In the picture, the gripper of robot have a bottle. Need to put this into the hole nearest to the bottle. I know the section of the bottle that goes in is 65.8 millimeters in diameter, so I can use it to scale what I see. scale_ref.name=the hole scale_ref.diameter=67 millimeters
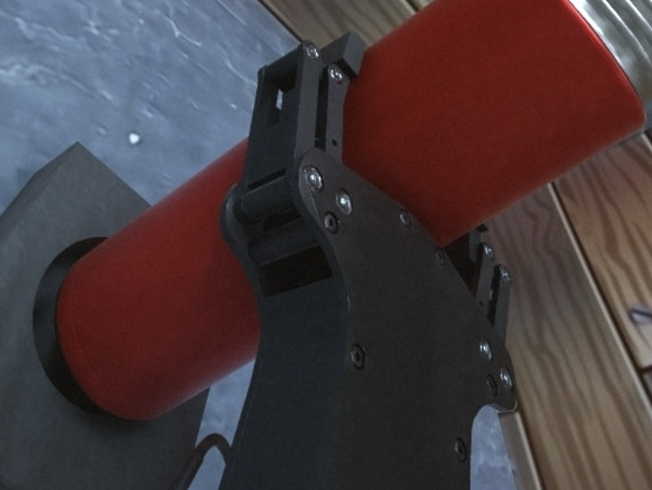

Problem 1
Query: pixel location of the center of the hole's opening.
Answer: [113, 318]
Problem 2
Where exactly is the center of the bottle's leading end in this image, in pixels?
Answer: [126, 330]
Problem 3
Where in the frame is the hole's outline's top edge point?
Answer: [82, 239]
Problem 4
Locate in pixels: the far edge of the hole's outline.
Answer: [169, 290]
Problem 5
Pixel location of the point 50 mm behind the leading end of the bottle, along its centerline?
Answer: [222, 266]
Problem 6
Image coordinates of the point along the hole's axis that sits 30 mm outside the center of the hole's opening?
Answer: [164, 291]
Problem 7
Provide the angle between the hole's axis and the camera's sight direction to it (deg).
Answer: 40°
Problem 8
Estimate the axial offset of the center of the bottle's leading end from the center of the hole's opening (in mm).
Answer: 4.9 mm
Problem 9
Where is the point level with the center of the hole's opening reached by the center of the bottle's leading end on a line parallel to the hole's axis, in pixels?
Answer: [118, 334]
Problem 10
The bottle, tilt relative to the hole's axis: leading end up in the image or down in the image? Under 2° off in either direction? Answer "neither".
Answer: down
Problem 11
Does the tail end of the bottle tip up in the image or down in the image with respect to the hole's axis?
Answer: up
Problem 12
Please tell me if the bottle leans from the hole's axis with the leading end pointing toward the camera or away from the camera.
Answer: toward
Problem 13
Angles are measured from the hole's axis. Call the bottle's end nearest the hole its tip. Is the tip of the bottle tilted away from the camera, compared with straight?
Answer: No
